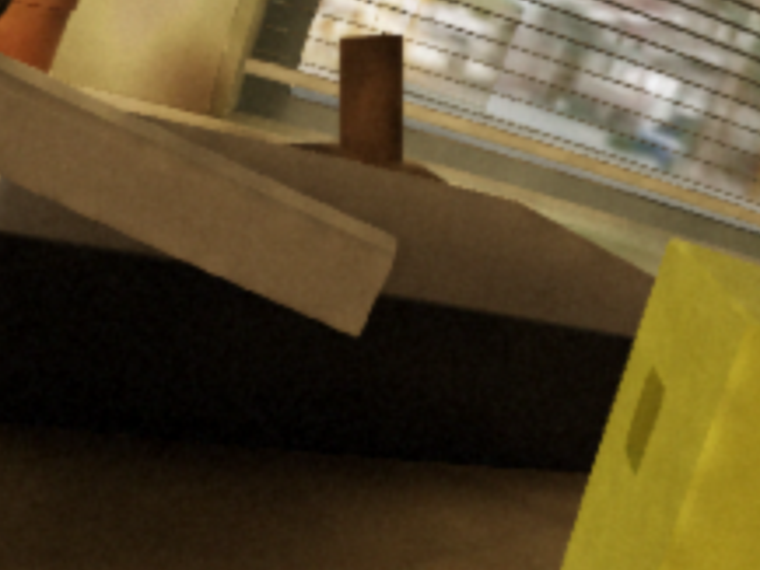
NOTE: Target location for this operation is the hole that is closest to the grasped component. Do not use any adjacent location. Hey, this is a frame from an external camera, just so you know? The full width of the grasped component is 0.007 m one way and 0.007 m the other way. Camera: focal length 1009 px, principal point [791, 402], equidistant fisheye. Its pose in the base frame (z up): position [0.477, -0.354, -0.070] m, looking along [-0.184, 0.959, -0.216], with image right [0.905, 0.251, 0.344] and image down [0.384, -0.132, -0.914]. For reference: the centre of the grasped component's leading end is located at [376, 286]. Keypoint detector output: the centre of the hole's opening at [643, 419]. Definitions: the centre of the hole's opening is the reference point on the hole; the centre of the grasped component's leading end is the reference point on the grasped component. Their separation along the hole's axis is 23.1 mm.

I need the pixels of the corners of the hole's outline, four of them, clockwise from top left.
[651, 361], [666, 390], [635, 481], [623, 445]
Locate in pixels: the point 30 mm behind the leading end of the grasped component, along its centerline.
[31, 127]
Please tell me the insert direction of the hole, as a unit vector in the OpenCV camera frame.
[0.90, 0.25, 0.36]
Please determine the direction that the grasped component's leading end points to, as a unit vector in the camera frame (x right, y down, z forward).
[0.79, 0.37, 0.49]
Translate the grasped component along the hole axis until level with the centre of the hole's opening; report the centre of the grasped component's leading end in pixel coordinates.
[659, 366]
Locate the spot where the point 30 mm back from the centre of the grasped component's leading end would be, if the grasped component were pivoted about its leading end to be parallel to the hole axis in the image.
[29, 188]
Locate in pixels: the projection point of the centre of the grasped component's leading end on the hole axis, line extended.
[361, 343]
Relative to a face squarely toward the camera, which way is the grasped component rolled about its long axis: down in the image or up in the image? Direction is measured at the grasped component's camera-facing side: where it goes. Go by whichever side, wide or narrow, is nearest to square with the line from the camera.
down
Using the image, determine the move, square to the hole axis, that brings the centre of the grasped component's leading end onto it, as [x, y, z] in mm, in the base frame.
[0.3, -0.5, -4.4]
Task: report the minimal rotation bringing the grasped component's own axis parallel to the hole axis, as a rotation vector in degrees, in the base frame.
[5, -9, -7]
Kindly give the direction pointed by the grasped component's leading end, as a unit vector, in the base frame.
[0.76, 0.62, -0.17]
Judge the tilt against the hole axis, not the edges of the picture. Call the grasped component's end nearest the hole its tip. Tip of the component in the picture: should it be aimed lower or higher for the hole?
higher
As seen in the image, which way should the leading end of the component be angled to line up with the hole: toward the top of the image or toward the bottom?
top
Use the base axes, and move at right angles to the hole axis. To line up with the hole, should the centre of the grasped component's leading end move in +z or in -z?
-z
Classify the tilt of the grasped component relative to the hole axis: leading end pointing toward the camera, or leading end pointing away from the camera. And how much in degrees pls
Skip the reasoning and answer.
away, 9°
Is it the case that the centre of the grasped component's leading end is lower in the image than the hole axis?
no
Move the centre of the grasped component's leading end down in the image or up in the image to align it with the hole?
down
